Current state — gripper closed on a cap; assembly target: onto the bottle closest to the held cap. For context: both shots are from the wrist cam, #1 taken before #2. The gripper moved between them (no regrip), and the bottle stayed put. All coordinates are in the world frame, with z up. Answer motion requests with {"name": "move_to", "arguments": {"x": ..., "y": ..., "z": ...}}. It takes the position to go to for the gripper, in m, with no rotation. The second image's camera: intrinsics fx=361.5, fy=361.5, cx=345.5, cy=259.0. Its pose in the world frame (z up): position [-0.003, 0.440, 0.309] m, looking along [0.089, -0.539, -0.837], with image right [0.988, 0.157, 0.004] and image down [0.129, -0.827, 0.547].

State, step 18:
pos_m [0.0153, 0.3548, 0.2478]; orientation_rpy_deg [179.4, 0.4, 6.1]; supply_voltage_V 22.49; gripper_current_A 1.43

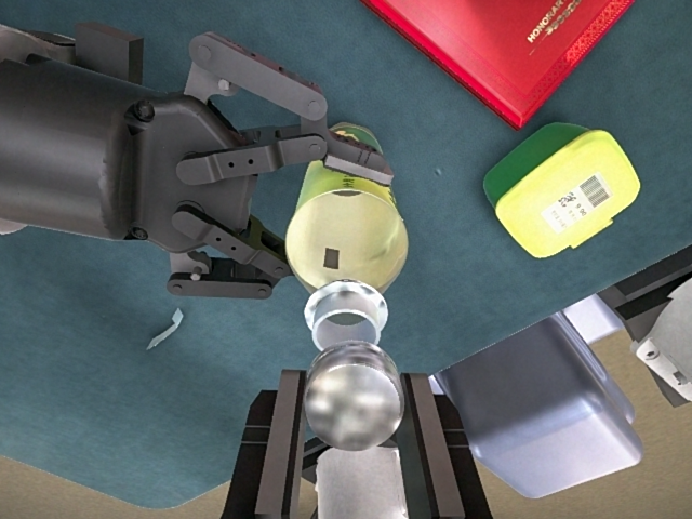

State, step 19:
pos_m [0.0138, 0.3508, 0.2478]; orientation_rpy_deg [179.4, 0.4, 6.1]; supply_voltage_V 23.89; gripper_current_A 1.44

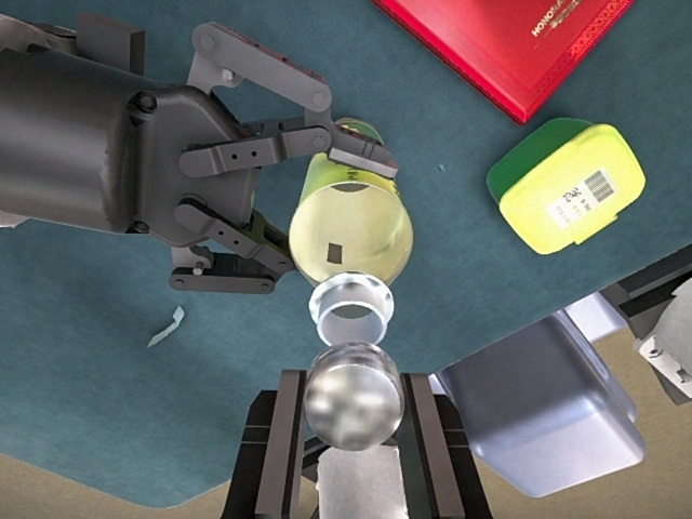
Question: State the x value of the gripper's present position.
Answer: 0.0138
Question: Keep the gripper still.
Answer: {"name": "move_to", "arguments": {"x": 0.0138, "y": 0.3508, "z": 0.2478}}
